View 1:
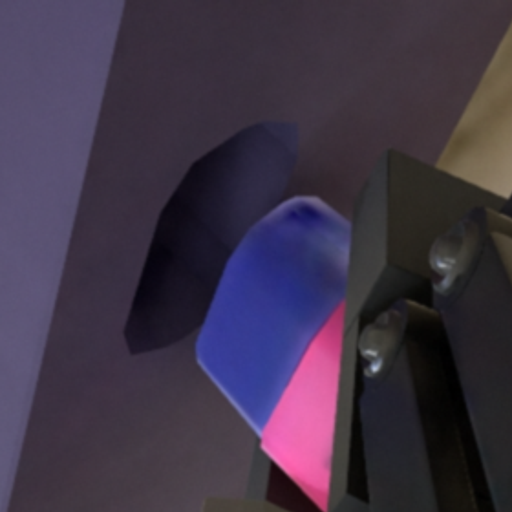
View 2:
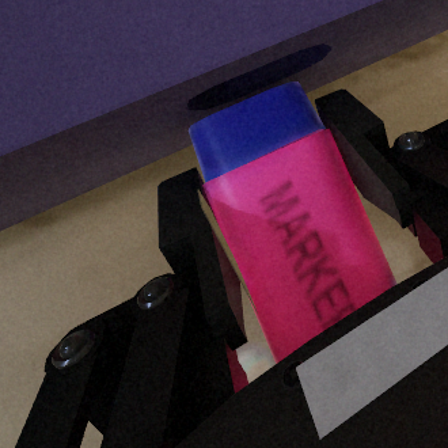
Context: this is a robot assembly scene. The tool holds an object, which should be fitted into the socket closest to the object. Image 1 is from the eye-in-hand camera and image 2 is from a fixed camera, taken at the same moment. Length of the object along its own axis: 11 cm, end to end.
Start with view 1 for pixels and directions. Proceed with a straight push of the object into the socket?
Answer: Not yet. Move the object 0.78 cm closer to the camera. Then guide it straight in.
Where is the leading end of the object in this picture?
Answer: [255, 282]
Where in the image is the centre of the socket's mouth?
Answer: [210, 244]
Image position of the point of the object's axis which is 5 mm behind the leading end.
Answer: [288, 315]
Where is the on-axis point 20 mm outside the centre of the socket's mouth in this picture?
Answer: [358, 390]
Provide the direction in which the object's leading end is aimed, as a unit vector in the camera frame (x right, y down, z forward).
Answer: [-0.68, -0.66, 0.32]
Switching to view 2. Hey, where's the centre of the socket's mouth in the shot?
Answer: [263, 77]
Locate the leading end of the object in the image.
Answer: [246, 105]
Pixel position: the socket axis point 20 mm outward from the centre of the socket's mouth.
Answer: [306, 169]
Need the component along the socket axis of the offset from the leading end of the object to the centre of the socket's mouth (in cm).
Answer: 0.28 cm
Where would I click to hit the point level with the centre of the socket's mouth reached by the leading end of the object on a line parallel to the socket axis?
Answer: [240, 93]
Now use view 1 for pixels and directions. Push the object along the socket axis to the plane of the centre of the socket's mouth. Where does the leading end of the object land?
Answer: [236, 264]
